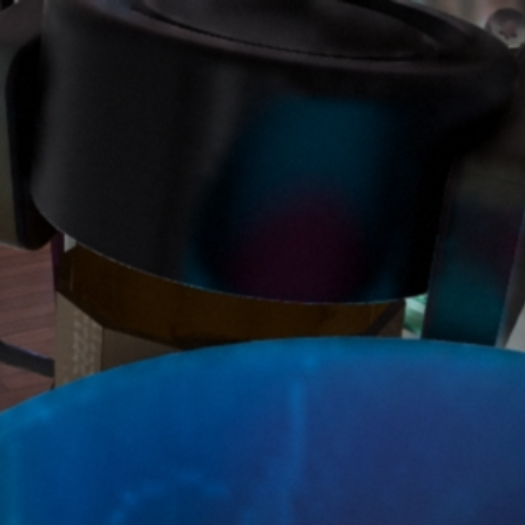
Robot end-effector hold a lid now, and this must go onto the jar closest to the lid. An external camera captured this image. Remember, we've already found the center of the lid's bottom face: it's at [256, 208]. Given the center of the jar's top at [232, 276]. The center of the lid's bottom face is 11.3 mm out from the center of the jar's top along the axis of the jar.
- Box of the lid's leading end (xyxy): [30, 136, 476, 306]
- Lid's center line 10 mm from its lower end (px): [272, 110]
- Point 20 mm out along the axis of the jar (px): [246, 96]
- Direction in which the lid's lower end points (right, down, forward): [-0.16, 0.91, 0.40]
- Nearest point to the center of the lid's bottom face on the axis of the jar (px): [240, 177]
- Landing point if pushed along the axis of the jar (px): [247, 312]
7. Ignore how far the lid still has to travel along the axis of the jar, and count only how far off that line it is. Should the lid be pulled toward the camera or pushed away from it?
pushed
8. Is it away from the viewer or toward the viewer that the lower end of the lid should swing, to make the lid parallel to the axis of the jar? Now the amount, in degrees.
0.1° away
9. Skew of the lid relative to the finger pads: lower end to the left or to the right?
Left
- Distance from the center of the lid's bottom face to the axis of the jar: 9.1 mm
